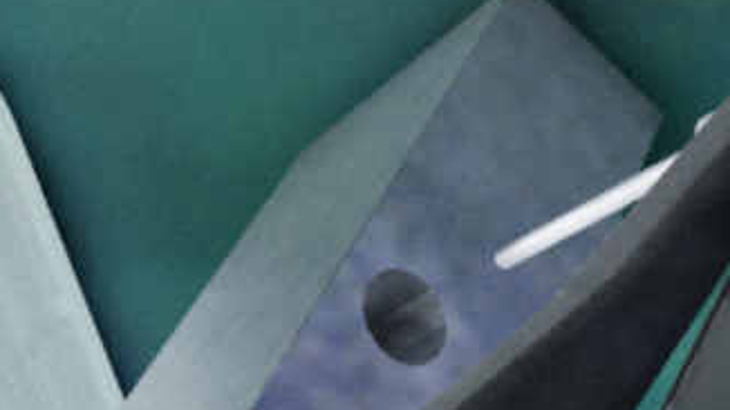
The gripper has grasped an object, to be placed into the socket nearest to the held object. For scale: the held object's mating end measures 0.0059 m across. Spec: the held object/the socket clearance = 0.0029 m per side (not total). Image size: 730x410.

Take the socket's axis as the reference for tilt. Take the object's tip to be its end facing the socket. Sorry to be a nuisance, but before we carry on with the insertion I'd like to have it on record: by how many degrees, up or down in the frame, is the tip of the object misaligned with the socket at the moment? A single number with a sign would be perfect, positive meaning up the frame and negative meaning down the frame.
+2°
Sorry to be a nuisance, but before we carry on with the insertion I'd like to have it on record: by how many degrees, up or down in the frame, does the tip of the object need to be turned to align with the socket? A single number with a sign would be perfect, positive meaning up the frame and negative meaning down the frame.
-2°
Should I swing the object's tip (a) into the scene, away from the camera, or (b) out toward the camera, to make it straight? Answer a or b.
b
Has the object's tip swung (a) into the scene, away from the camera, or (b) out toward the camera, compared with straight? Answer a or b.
a
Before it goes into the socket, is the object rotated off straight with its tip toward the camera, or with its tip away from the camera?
It's rotated with its tip away from the camera.
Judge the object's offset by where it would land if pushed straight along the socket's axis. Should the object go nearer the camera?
Yes
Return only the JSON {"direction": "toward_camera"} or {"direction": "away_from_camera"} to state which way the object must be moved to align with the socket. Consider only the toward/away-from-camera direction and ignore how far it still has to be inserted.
{"direction": "toward_camera"}
